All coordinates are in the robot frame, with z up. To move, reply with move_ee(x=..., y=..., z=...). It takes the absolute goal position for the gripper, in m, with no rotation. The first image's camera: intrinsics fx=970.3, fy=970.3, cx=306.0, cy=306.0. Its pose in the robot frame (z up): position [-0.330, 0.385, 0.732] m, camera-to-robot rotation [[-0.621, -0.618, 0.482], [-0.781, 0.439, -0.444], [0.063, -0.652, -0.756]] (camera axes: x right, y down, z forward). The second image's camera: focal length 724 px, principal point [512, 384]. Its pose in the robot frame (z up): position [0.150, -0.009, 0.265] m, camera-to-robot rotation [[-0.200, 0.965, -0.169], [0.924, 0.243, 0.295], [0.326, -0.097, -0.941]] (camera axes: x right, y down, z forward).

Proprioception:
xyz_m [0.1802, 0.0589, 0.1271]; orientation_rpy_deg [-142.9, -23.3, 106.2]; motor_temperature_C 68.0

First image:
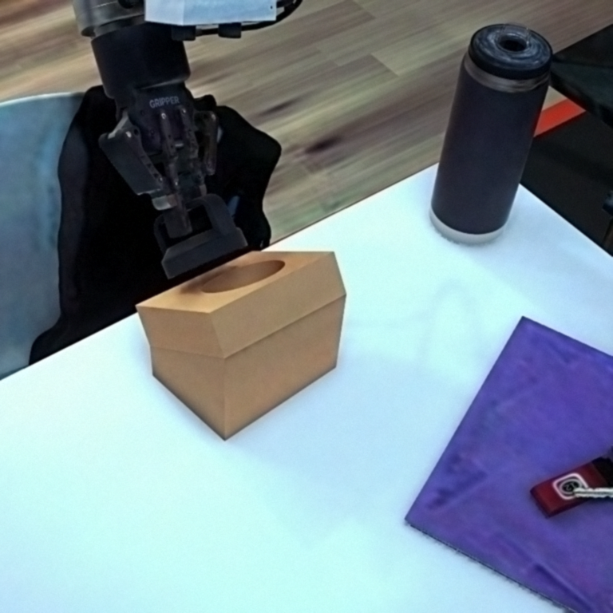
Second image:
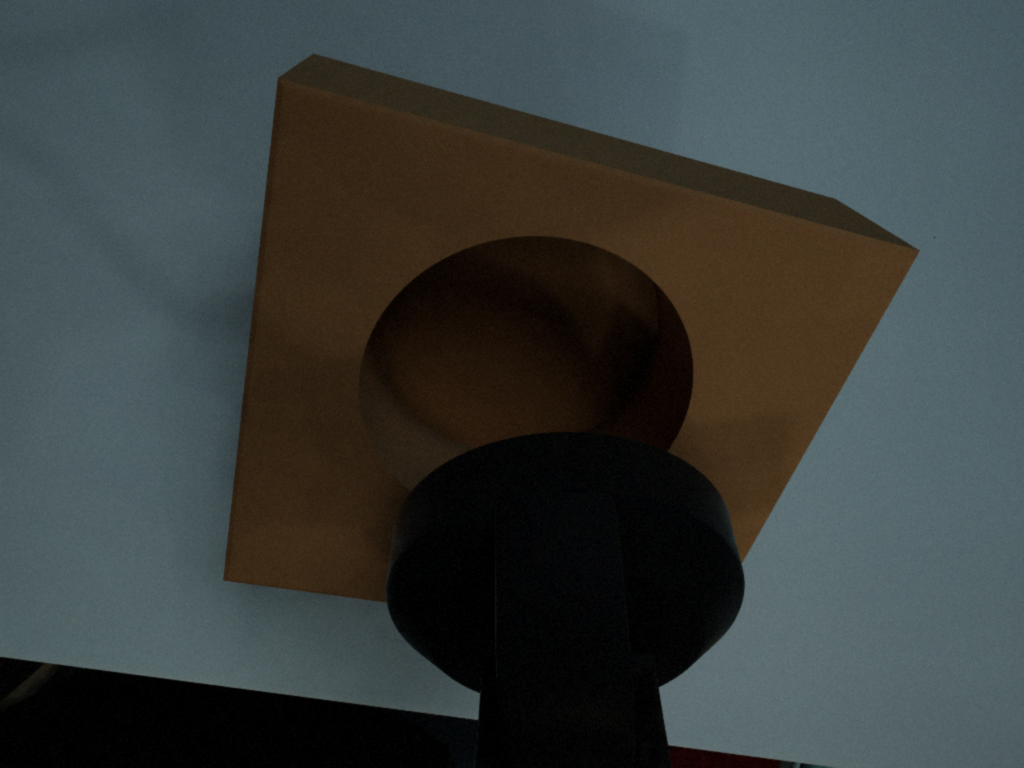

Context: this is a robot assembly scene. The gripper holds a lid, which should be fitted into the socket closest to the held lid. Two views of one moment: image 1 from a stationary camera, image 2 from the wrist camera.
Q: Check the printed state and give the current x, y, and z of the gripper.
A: [0.1802, 0.0589, 0.1271]
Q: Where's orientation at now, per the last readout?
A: [-142.9, -23.3, 106.2]
